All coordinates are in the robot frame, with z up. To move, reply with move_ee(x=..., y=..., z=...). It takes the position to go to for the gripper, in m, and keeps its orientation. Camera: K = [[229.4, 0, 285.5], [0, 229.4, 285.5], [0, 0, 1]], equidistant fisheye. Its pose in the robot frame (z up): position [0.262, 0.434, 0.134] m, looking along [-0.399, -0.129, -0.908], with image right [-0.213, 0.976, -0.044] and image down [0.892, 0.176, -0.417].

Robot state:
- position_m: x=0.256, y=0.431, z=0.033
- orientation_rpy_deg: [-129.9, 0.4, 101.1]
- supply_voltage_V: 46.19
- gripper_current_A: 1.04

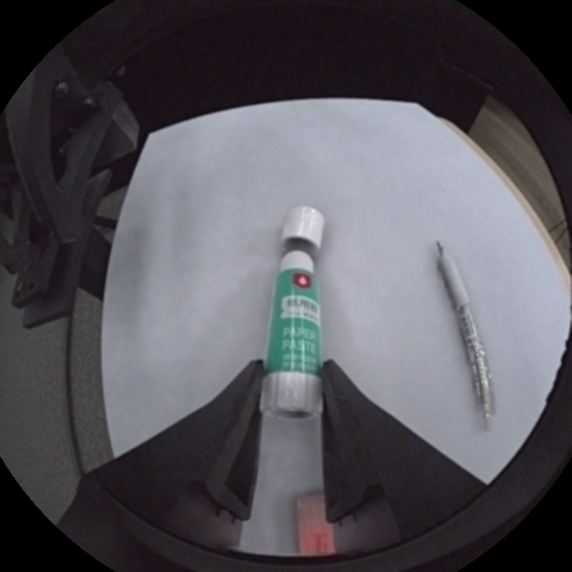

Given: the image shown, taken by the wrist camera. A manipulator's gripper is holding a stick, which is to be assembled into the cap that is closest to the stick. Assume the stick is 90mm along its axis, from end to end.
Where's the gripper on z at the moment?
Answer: 0.033
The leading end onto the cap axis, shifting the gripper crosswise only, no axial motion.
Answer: move_ee(x=0.256, y=0.431, z=0.034)
